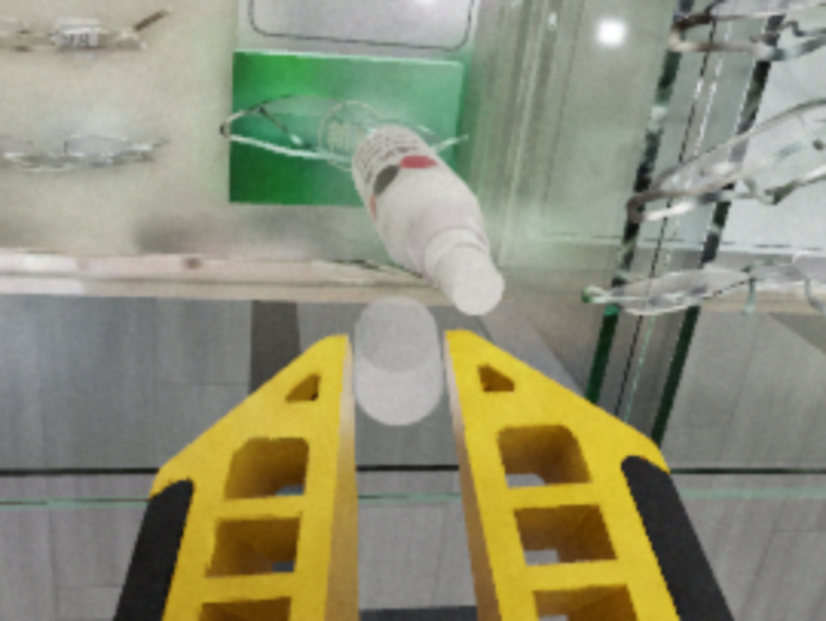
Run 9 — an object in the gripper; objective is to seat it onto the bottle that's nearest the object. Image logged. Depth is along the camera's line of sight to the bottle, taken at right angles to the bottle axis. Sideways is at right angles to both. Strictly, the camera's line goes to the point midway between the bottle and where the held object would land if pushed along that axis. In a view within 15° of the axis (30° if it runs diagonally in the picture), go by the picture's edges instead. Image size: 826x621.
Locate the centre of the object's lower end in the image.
(396, 334)
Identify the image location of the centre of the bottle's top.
(477, 291)
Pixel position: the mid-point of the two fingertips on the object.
(394, 344)
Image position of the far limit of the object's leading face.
(413, 369)
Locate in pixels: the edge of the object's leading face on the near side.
(378, 299)
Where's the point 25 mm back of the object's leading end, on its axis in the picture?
(397, 386)
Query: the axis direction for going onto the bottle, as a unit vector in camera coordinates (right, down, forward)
[-0.14, -0.36, 0.92]
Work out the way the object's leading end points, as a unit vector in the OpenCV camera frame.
[0.02, -0.25, 0.97]
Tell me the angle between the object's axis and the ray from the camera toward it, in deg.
20°
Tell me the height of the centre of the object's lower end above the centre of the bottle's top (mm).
16 mm
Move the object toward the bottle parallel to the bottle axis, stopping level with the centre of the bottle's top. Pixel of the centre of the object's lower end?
(384, 301)
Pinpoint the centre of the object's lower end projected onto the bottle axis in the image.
(498, 323)
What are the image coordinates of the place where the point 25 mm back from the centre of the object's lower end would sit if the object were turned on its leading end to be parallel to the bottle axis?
(420, 402)
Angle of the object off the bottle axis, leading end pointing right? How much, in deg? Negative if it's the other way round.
5
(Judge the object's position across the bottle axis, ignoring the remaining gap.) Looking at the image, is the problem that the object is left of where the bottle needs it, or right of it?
It's left of it.
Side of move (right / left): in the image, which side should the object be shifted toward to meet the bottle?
Right
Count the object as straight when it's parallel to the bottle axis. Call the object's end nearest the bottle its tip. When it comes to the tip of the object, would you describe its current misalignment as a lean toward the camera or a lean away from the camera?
Away
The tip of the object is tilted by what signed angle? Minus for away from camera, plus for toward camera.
-10°
